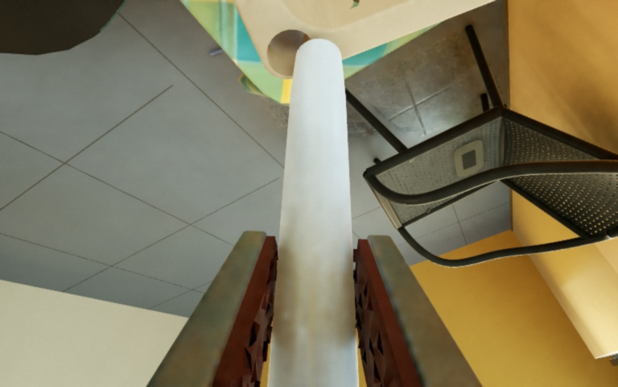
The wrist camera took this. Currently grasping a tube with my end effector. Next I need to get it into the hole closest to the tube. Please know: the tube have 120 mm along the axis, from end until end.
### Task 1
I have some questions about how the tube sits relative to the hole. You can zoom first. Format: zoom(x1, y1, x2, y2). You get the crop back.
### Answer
zoom(210, 0, 440, 230)
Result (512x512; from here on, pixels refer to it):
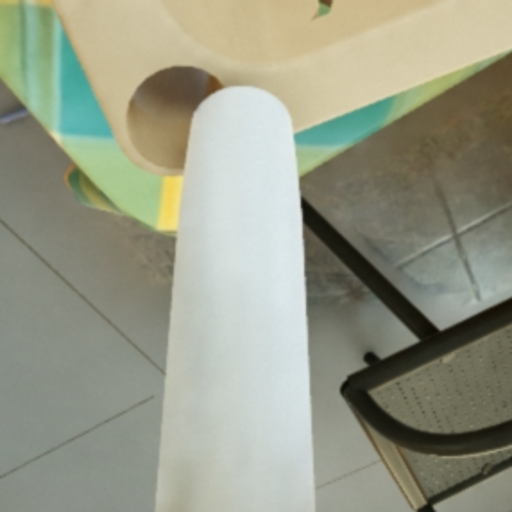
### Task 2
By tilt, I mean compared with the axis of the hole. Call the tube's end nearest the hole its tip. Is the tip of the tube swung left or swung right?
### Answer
It's swung right.
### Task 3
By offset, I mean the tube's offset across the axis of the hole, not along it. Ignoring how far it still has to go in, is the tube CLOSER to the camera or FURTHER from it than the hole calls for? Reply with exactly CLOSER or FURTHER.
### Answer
FURTHER
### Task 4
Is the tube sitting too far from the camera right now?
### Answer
Yes
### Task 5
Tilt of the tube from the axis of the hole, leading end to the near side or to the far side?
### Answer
Near side
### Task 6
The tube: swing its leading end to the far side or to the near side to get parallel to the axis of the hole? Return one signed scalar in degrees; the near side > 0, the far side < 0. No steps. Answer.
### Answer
-5
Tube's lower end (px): [241, 129]
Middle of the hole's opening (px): [179, 120]
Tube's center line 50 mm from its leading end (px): [236, 423]
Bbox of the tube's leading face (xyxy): [190, 83, 292, 170]
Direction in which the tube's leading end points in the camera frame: [0.03, -0.88, 0.47]
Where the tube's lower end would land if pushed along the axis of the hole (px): [236, 115]
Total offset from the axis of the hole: 9 mm
